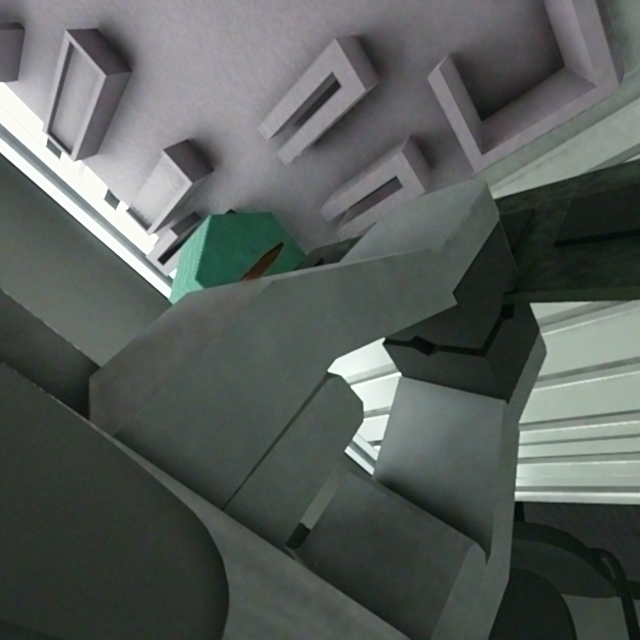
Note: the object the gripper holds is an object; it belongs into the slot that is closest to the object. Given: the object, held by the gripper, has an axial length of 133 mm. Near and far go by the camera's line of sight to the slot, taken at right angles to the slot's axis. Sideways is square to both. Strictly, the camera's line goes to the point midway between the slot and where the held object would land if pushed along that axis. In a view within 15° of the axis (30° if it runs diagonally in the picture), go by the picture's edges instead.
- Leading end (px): (288, 278)
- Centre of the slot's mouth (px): (259, 267)
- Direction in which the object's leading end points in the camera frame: [-0.61, -0.01, 0.79]
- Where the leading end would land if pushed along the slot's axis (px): (265, 288)
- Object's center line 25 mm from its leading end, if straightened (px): (335, 257)
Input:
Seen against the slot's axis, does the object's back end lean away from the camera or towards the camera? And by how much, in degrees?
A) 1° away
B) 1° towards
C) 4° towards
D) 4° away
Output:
C
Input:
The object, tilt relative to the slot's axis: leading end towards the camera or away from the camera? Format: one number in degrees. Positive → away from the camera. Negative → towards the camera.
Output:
4
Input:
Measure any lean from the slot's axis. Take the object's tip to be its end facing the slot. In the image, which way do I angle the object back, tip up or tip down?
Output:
Tip down
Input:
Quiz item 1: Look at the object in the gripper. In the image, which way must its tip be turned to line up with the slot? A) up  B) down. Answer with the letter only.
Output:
B
